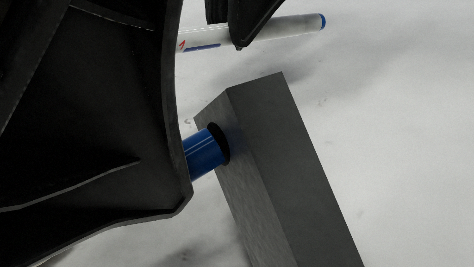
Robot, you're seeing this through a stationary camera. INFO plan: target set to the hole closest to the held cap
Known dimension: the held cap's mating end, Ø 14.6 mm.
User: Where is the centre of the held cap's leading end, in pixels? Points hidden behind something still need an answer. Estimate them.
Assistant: (215,144)
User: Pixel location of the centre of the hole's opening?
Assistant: (217,144)
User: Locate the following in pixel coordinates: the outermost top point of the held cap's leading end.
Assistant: (205,127)
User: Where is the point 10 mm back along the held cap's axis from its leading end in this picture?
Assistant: (190,158)
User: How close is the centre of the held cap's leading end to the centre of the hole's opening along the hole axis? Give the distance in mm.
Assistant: 2.4 mm
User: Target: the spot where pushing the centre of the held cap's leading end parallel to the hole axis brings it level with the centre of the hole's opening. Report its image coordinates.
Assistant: (221,142)
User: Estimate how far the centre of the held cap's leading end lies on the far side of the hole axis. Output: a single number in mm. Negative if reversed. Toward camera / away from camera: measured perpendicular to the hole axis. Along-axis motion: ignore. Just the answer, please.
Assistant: -3.2
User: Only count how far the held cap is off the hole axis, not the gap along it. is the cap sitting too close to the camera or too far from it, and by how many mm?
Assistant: too close to the camera, 3.2 mm
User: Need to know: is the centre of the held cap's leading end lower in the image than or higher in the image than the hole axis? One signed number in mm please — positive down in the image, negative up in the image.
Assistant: -0.2
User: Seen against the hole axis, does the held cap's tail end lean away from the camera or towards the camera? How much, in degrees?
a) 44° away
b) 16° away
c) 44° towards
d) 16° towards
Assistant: b
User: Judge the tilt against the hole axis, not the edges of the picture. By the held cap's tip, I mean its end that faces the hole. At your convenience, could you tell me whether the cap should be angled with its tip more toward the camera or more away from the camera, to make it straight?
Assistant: Away
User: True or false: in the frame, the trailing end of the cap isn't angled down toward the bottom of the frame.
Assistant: False
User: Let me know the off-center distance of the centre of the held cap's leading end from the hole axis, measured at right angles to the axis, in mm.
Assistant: 3.2 mm
